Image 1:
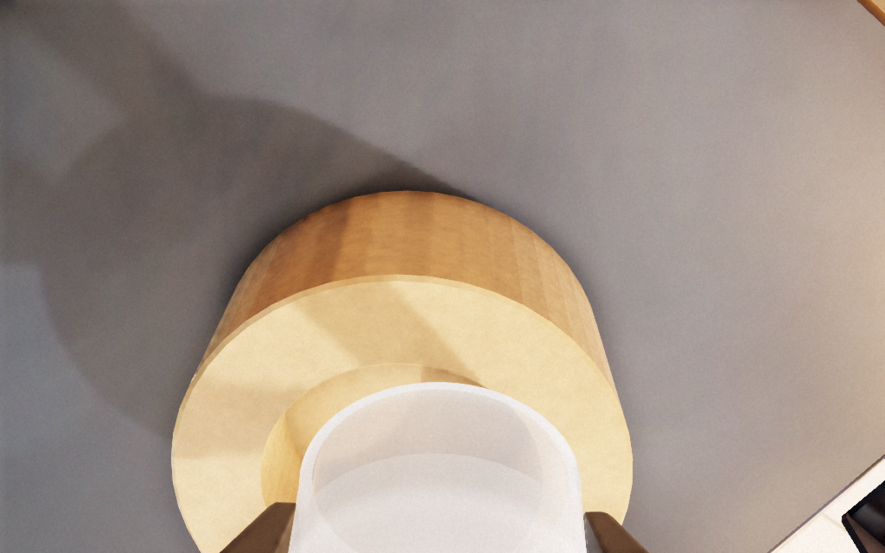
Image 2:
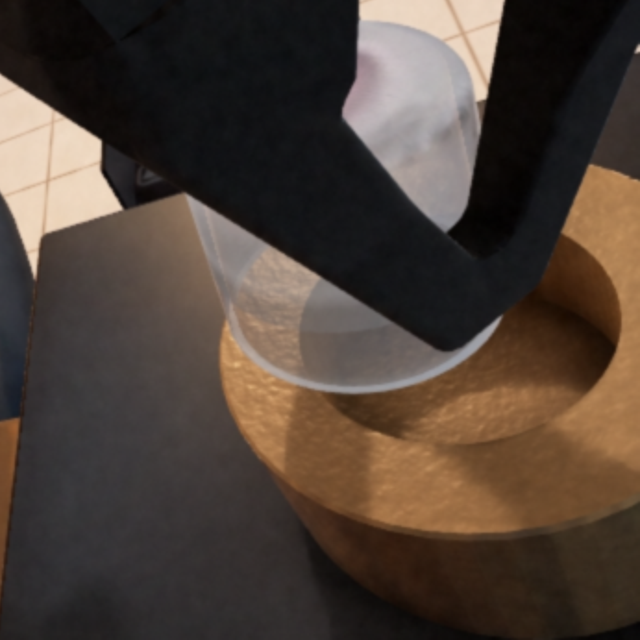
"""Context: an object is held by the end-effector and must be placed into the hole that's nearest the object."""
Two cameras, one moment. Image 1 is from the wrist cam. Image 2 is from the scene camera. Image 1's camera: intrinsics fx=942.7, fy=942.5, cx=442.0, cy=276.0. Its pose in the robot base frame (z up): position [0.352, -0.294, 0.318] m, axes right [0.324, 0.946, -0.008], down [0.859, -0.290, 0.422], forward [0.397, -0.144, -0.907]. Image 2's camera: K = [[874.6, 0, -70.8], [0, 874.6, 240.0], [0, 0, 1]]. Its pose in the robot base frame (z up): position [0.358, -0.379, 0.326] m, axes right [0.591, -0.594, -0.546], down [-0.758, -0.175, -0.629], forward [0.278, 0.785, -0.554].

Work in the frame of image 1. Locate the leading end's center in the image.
(440,489)
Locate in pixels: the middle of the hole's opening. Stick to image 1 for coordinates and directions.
(401,485)
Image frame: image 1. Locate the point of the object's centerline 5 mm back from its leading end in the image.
(439,518)
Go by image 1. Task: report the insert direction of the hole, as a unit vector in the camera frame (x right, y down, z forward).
[0.01, -0.42, 0.91]
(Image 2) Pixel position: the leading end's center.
(356,292)
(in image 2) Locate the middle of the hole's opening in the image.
(443,319)
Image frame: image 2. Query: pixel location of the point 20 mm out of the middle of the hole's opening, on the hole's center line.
(409,229)
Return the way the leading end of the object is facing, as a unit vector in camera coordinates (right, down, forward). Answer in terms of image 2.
[0.44, 0.70, 0.56]
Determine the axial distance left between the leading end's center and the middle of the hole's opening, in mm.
10
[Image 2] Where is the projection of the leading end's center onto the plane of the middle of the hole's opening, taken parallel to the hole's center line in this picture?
(375,333)
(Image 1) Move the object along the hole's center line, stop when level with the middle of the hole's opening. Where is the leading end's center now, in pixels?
(440,443)
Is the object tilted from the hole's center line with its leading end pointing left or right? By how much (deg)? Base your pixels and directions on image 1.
0 deg
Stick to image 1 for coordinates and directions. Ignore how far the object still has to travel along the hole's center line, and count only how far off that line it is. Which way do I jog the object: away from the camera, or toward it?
away
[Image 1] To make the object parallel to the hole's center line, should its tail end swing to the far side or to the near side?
Near side
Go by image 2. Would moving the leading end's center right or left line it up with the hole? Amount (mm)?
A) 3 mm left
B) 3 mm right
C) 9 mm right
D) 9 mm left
C
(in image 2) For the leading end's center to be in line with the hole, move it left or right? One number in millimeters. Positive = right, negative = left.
9
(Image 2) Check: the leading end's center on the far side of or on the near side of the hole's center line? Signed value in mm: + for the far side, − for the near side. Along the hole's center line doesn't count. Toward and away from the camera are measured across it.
1
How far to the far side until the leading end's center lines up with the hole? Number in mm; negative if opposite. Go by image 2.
-1
